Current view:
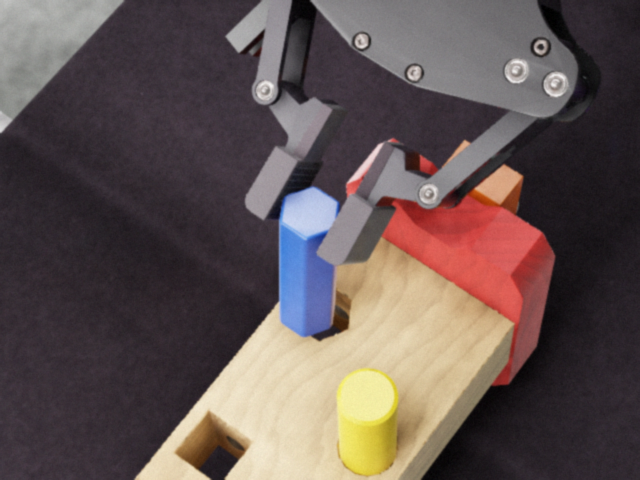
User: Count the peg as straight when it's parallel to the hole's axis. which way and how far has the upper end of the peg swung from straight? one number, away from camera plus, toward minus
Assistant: +5°
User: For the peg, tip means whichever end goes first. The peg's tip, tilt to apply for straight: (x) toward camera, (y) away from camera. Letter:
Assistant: y
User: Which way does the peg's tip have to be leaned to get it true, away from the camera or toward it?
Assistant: Away
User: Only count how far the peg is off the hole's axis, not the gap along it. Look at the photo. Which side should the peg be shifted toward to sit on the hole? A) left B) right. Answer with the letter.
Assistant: B
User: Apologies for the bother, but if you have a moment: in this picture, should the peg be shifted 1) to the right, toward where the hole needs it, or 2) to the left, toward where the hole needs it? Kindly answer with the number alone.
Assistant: 1
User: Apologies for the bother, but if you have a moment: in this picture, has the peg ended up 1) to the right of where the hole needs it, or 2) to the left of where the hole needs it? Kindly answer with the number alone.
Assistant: 2
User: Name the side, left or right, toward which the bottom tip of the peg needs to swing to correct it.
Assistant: right
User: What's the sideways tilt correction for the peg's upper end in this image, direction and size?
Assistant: Left, 3°
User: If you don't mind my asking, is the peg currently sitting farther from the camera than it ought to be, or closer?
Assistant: closer
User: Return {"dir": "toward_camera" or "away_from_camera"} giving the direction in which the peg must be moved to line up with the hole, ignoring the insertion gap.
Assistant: {"dir": "away_from_camera"}
